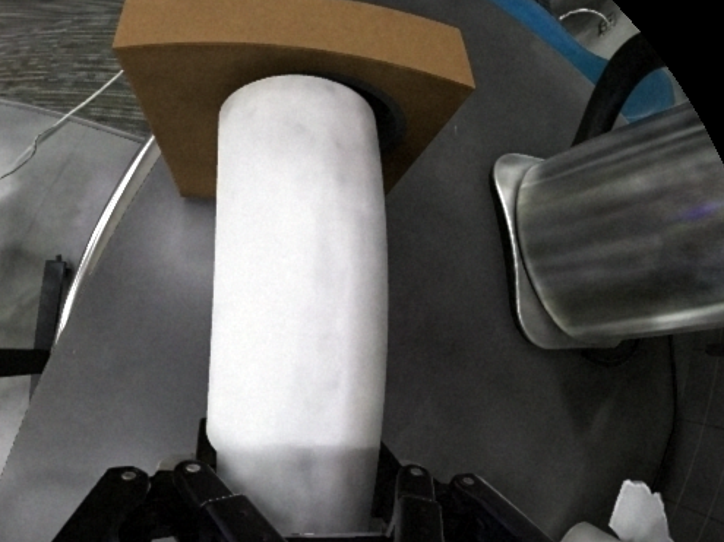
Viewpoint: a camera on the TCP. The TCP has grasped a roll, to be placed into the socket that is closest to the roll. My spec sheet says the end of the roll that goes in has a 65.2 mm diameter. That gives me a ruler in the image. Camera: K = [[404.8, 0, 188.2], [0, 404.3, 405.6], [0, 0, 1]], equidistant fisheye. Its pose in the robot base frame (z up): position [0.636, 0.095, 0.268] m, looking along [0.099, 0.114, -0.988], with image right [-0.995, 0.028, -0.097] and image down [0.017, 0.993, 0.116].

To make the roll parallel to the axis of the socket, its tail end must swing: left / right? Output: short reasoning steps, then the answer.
Leading end at (296, 122)
50 mm back along its center line: (300, 228)
If it were straight, that would be at (293, 228)
The difference has a component of 7.6 px right
At about 2.62 px/mm, that's 7.6 / 2.62 = 2.9 mm
Its tail end leans asin(2.9 / 50) = 3° that way, so its leading end points left
Answer: left

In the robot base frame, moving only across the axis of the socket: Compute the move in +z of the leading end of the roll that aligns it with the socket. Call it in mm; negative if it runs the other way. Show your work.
Move right ≈ 9.4 mm, along [-0.98, 0.12, 0.16]
Move away from the camera ≈ 12.9 mm, along [-0.16, 0.02, -0.99]
z: 9.4 × 0.16 + 12.9 × -0.99 = -11.3 mm
Answer: -11.3

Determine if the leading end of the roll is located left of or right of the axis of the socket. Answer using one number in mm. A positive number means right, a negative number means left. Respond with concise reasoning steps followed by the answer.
Leading end at (296, 122), socket at (318, 126)
Gap along the axis ≈ 7.4 mm
Pushed straight in, it lands at (296, 108)
Its miss has a component of 21.6 px left
Scale that way ≈ 2.3 px/mm
Offset = 21.6 / 2.3 = 9.4 mm
Answer: -9.4

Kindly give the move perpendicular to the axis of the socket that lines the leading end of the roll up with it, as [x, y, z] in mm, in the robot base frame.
[-11.3, 1.4, -11.2]

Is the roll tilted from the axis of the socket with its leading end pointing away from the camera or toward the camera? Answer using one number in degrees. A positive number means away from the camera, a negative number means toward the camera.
1

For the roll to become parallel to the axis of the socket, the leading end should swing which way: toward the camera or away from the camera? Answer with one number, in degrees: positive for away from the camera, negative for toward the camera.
-1

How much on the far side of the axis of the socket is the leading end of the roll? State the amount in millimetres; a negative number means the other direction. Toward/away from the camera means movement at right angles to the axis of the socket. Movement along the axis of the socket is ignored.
-12.9
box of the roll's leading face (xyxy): [219, 74, 374, 158]
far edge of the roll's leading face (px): (298, 158)
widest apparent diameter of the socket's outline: 155 px
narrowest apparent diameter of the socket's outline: 82 px
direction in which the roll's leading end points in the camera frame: [0.04, -0.99, -0.09]
